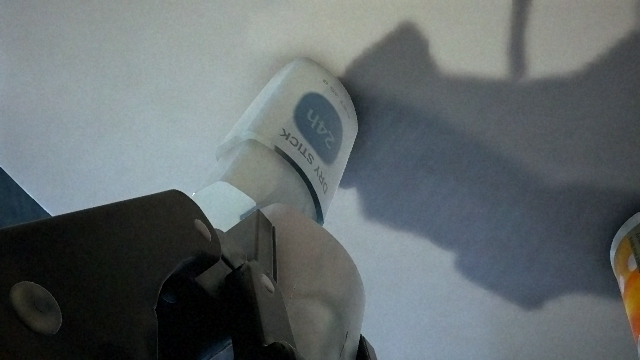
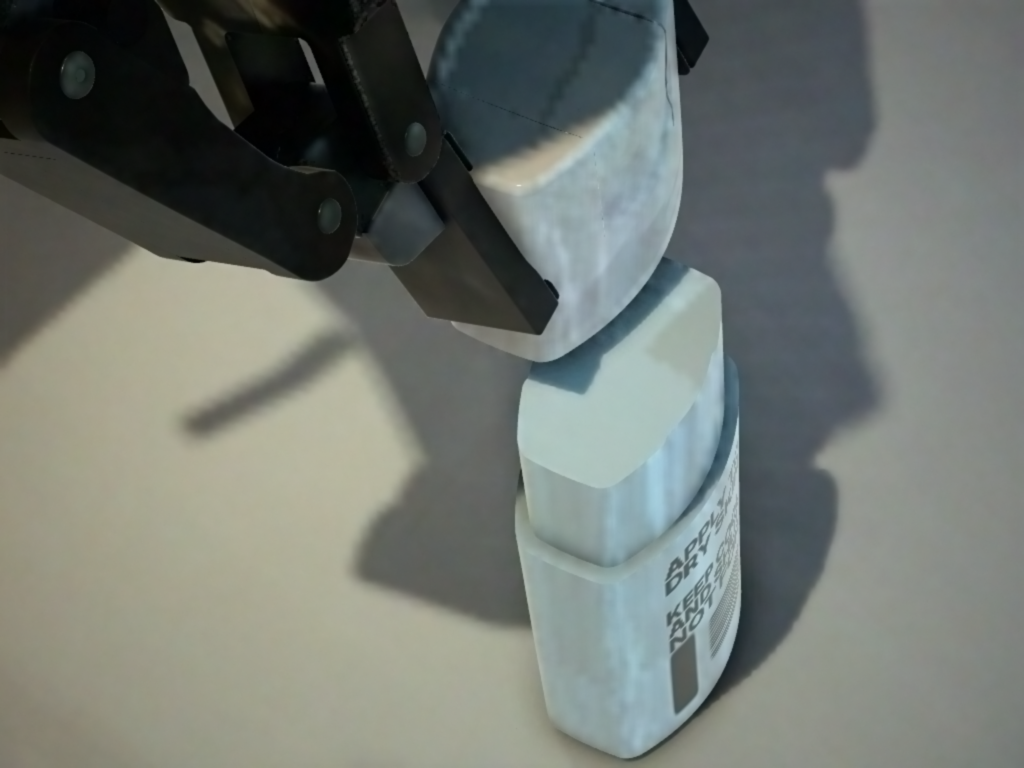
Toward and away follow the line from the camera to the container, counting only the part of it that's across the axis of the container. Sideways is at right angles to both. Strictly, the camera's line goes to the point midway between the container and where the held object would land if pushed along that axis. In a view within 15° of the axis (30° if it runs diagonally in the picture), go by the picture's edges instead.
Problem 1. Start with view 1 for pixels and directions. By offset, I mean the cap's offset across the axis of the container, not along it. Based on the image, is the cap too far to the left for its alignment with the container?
No
